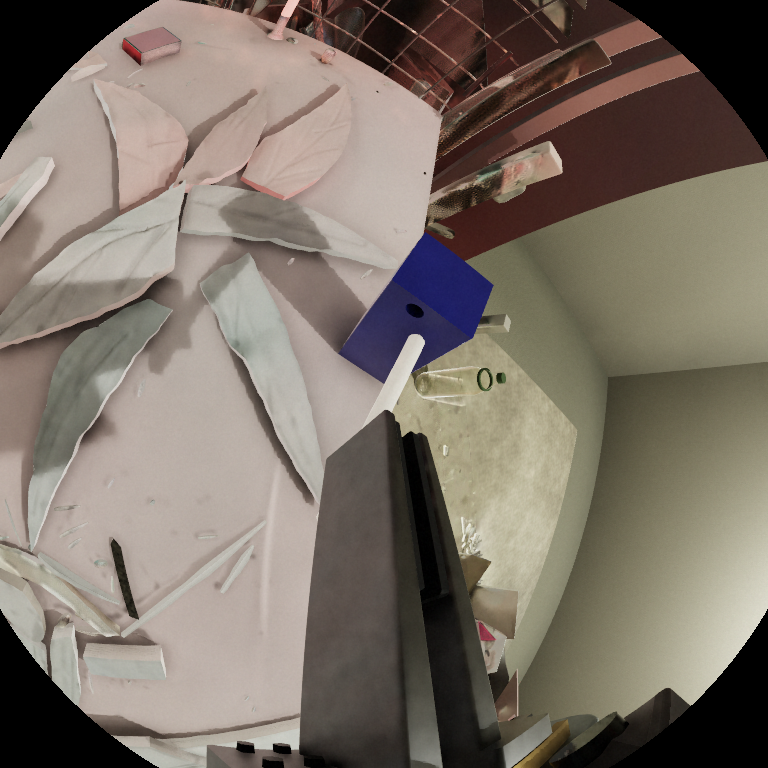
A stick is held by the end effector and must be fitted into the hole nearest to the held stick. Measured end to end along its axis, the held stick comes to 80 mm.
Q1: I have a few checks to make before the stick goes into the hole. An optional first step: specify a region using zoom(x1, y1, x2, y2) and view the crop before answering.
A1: zoom(360, 280, 480, 400)
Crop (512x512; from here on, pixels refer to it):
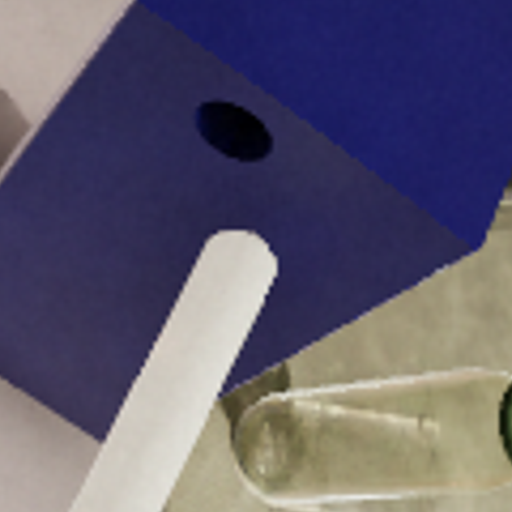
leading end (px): (249, 243)
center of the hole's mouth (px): (232, 131)
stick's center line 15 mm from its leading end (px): (184, 374)
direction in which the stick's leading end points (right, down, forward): [0.43, -0.84, 0.32]
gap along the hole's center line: 4.3 mm
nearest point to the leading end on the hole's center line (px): (213, 164)
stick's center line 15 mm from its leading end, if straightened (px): (181, 368)
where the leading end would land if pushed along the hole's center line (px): (266, 210)
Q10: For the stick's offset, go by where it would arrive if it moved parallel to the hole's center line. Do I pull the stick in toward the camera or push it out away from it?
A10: Pull it in toward the camera, 8.6 mm.
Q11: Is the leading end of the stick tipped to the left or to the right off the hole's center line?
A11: left
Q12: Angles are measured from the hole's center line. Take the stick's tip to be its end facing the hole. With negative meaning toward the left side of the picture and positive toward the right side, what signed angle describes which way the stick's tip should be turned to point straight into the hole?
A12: +2°
